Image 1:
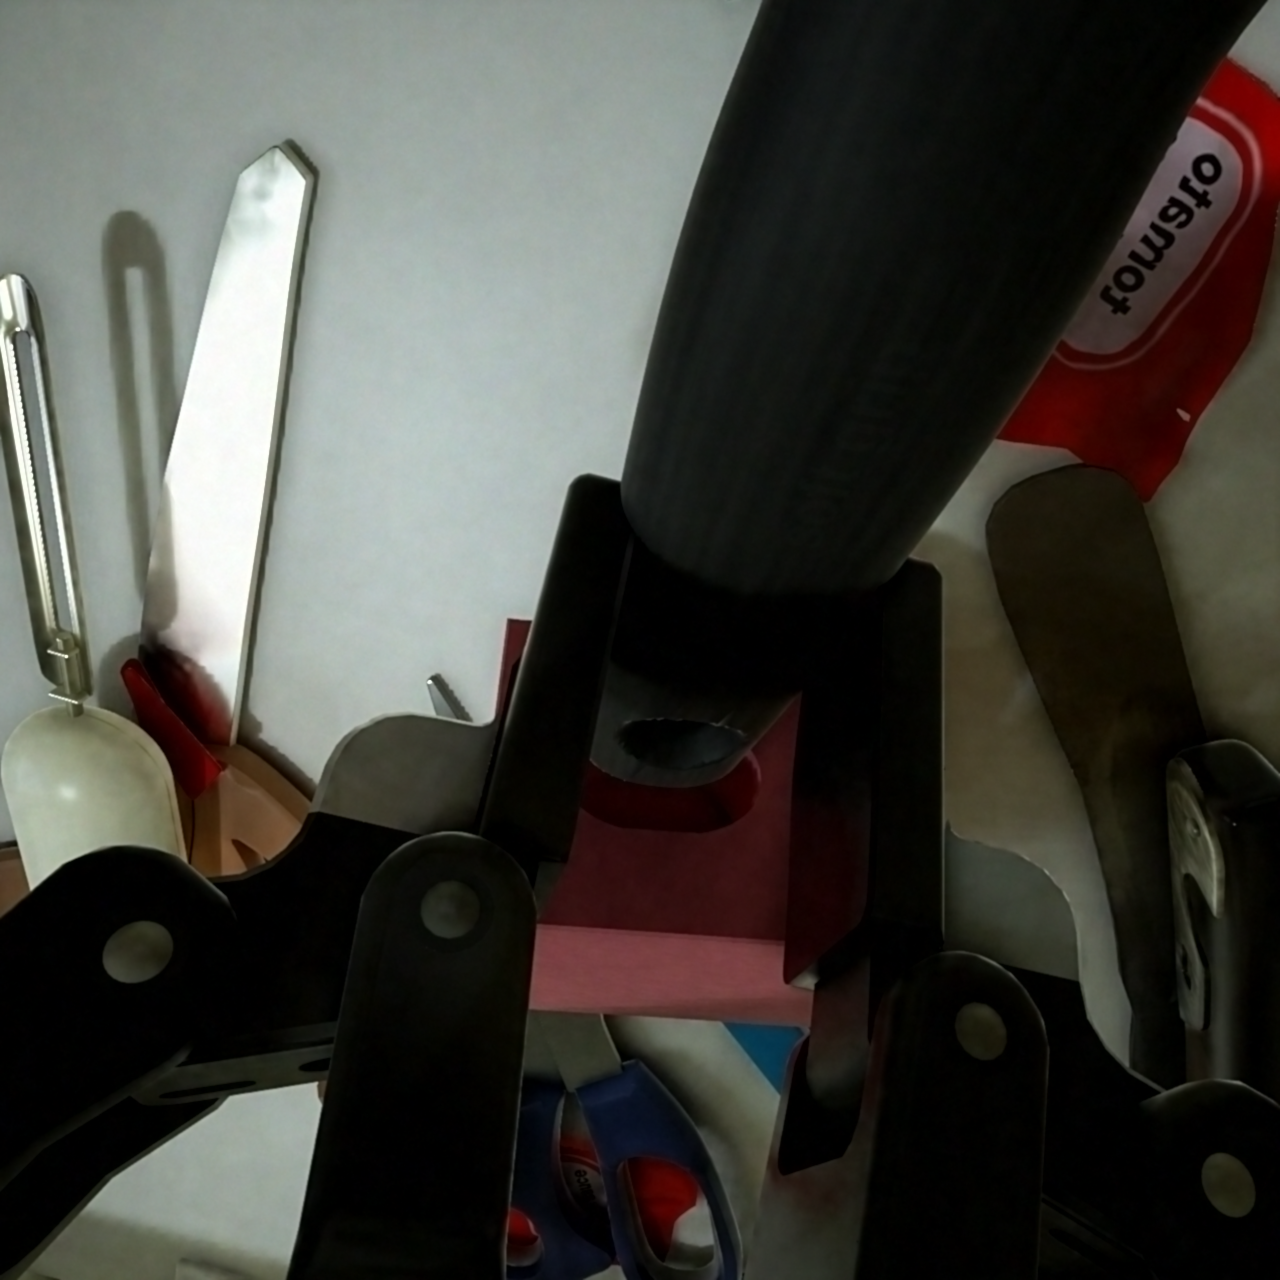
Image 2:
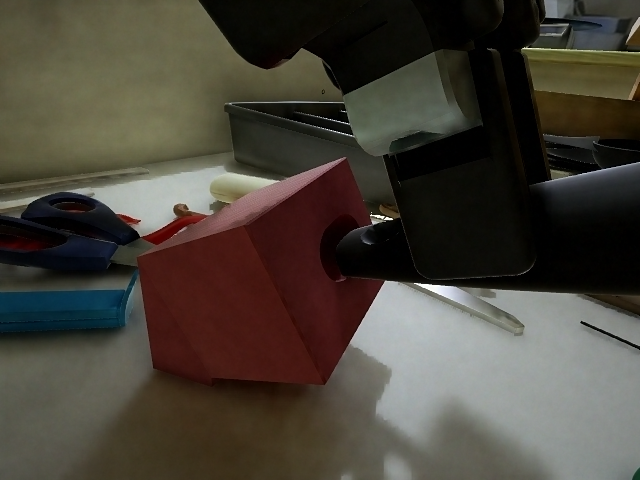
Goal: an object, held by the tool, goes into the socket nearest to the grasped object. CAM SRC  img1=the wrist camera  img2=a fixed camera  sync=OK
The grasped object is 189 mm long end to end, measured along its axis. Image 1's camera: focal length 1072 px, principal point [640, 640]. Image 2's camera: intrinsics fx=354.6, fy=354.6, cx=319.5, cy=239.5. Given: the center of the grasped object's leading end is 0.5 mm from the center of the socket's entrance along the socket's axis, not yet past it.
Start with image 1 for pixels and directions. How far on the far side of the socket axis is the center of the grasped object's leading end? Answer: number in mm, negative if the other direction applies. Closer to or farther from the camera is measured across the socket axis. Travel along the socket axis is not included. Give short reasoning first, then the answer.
Image 1: leading end at [656, 753], socket at [662, 772]
Image 2: leading end at [349, 251], socket at [343, 246]
Let g be the gap along the axis, d the offset away from image 1's camera, and s the offset to the right in image 1
s ≈ -1.4 mm
In image 1 it looks 2.2 mm out along the axis: 0.42 g + 0.91 d + 0.01 s = 2.2
In image 2 it looks 1.4 mm out along the axis: 0.86 g + 0.1 d - 0.51 s = 1.4
Solving: g = 0.5 mm, d = 2.2 mm
So: 2.2

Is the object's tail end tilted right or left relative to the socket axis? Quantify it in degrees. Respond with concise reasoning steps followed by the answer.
Leading end at [656, 753]
50 mm back along its center line: [767, 505]
If it were straight, that would be at [710, 517]
The difference has a component of 53.5 px right
At about 11.03 px/mm, that's 53.5 / 11.03 = 4.9 mm
Its tail end leans asin(4.9 / 50) = 6° that way, so its leading end points left
So: Right, 6°

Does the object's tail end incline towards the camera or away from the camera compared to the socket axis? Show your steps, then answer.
If it were straight, the object would be seen about 26° from end-on
It's seen about 30° from end-on
Its tail end leans 30 - 26 = 4° away from the camera, so its leading end points towards the camera
So: Away

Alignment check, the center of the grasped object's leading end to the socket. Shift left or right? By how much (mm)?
Right, 1.4 mm
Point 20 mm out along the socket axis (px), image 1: [681, 700]
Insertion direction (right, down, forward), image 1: [-0.09, 0.52, 0.85]
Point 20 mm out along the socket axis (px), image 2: [409, 232]
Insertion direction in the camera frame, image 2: [-0.80, 0.18, 0.57]
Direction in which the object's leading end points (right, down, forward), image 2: [-0.77, 0.09, 0.64]
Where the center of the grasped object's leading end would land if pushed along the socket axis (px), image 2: [347, 251]
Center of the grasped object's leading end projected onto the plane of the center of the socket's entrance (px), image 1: [655, 755]

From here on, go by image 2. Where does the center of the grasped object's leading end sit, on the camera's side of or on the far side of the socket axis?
Far side

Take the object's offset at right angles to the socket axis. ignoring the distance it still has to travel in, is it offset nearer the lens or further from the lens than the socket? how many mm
further from the lens, 1.9 mm

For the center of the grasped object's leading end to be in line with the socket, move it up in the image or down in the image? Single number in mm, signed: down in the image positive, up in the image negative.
-1.9

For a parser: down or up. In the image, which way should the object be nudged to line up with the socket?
up
